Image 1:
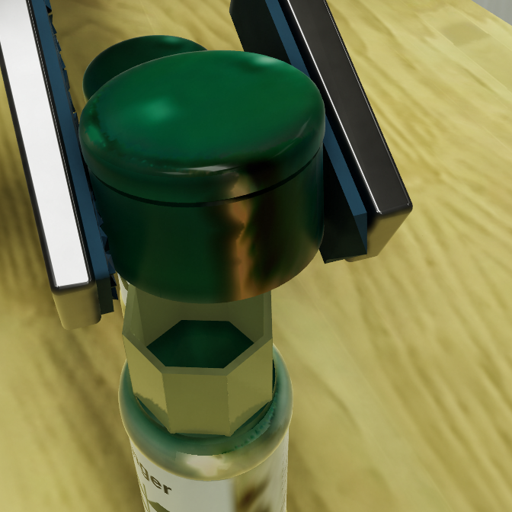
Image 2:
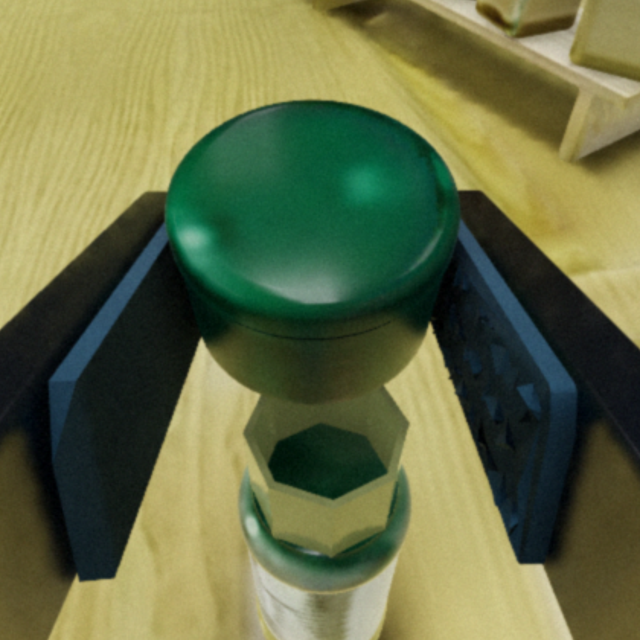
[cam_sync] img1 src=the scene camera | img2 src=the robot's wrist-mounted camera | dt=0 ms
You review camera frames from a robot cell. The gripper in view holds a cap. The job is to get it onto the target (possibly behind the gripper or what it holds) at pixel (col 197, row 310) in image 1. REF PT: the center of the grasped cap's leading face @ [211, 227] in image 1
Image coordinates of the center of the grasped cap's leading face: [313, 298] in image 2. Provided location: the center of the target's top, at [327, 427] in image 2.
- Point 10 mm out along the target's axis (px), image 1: [194, 275]
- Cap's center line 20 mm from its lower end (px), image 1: [199, 119]
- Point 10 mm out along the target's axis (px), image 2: [328, 394]
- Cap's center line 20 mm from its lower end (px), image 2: [313, 206]
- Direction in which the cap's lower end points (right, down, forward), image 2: [-0.01, 0.58, 0.81]
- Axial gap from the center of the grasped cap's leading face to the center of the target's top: 27.1 mm
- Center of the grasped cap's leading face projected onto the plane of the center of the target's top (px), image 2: [314, 400]
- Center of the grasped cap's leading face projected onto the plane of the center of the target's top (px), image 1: [218, 331]
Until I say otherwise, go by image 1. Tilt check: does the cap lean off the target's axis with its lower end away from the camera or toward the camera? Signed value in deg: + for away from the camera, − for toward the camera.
-9
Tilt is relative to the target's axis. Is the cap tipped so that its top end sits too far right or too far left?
left
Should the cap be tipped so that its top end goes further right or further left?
right
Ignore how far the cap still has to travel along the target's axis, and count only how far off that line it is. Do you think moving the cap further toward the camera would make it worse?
Yes
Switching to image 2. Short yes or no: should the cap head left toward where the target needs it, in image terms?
No
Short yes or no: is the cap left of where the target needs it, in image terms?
Yes
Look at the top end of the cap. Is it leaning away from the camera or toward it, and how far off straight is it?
Toward the camera, 9 degrees
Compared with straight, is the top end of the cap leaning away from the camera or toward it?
Toward
